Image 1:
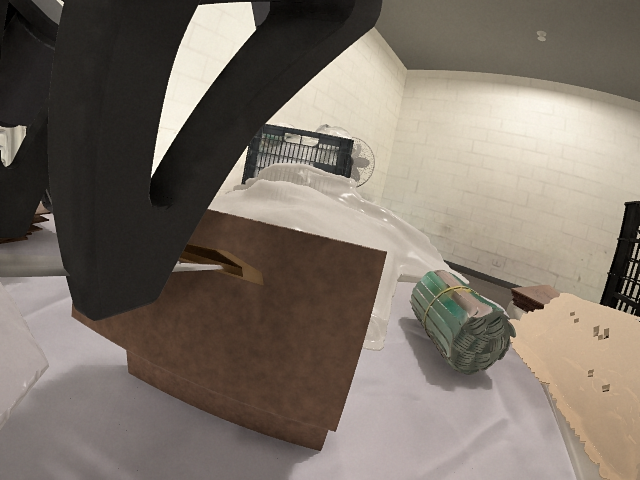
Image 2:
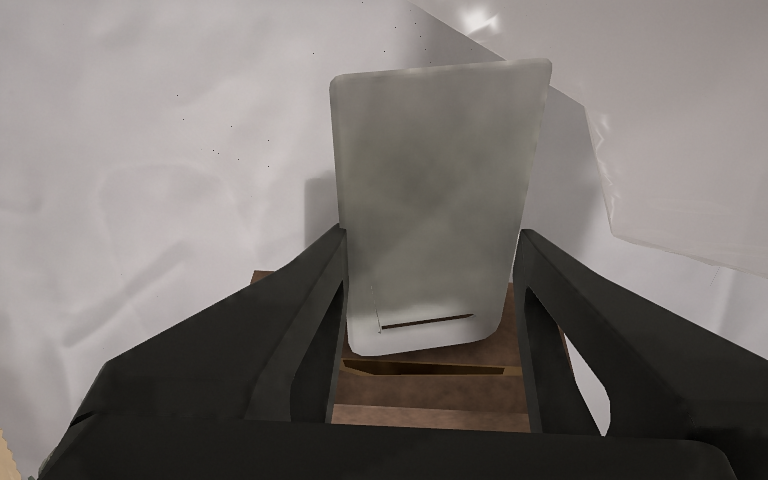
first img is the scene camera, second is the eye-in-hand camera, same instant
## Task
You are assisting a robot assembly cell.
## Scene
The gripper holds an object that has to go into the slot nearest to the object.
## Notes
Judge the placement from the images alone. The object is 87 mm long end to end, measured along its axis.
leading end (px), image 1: (162, 262)
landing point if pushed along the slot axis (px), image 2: (423, 356)
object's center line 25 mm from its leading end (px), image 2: (429, 291)
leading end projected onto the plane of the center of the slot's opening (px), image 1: (168, 262)

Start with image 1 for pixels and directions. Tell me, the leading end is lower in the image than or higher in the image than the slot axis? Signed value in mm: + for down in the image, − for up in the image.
4.8

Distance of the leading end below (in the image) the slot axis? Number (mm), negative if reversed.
4.8
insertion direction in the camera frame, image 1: [0.13, 0.06, 0.99]

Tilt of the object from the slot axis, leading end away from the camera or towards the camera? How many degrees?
1 degree away
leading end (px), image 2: (424, 349)
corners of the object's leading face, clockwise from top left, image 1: (117, 258), (218, 264), (218, 267), (117, 260)
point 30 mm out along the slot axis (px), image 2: (431, 299)
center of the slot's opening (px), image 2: (423, 370)
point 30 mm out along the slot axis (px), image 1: (94, 240)
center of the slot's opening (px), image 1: (172, 246)

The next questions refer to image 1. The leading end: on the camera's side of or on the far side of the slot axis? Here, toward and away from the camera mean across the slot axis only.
far side
